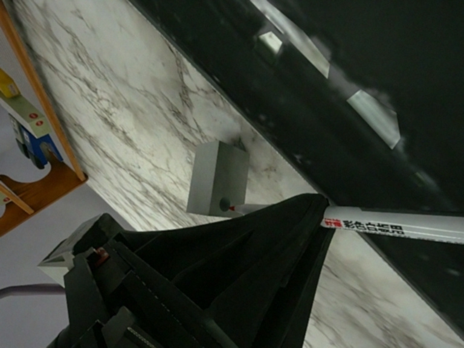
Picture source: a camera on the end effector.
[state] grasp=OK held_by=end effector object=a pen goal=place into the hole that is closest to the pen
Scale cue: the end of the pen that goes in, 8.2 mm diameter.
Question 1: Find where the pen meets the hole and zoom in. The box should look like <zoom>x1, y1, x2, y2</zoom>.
<zoom>170, 140, 270, 240</zoom>
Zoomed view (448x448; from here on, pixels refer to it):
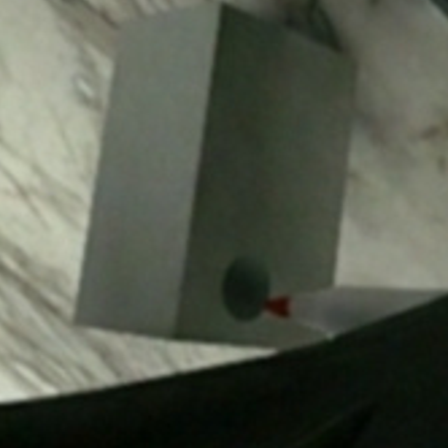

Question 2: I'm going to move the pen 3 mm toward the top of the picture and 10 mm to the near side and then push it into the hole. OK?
Not yet. That move goes the wrong way. Move the pen 3 mm toward the top of the picture and 10 mm to the far side. Then guide it straight in.
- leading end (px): (265, 305)
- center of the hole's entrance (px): (246, 288)
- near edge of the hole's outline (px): (222, 285)
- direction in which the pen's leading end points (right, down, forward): [-0.72, 0.05, 0.69]
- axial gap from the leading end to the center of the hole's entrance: 15 mm
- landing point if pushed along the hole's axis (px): (204, 298)
